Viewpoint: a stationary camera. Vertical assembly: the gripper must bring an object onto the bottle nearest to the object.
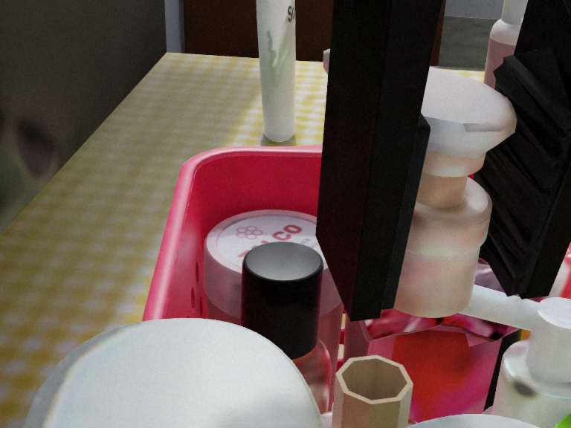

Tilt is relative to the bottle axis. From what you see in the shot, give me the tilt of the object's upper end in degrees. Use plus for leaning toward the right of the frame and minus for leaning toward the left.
3°
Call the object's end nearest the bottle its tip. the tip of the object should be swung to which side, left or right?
right
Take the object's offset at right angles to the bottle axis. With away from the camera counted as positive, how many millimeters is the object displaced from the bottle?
-5 mm
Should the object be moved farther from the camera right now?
Yes
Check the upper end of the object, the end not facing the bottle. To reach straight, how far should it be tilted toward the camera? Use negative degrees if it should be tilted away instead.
-5°
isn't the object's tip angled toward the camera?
no
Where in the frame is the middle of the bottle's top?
[373, 378]
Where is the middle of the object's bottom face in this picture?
[421, 284]
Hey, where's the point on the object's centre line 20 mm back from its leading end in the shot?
[435, 213]
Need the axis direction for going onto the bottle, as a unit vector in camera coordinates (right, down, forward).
[-0.03, 0.88, 0.47]
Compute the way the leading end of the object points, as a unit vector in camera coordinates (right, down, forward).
[-0.06, 0.84, 0.54]
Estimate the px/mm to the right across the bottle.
3.9
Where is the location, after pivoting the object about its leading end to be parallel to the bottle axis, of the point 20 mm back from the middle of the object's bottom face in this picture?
[431, 209]
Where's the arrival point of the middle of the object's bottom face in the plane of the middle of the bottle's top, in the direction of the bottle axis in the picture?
[407, 394]
